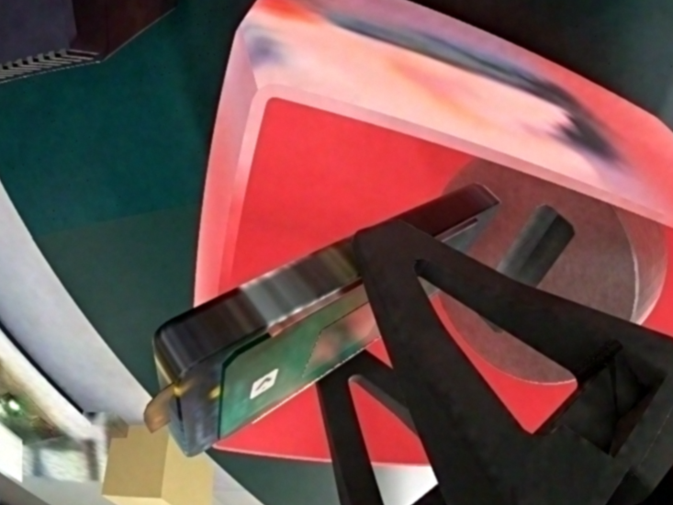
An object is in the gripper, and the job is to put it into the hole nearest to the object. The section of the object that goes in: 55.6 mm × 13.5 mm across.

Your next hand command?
Tilt the object's back end 7 deg up in the image, pivoting on its leading end. Roll it 6 deg counterclockwise, as seen from its back end. Shift the object 19.2 mm down in the image and 6.6 mm closer to the camera. Then guide it straight in.
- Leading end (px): [457, 242]
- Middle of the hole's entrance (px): [519, 272]
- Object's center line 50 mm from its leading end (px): [357, 299]
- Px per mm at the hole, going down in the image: 2.6
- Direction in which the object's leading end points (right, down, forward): [0.57, -0.34, 0.75]
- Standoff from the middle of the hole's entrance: 18.9 mm
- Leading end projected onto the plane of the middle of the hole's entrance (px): [487, 232]
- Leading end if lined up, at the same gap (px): [490, 287]
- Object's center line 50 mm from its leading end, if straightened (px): [347, 280]
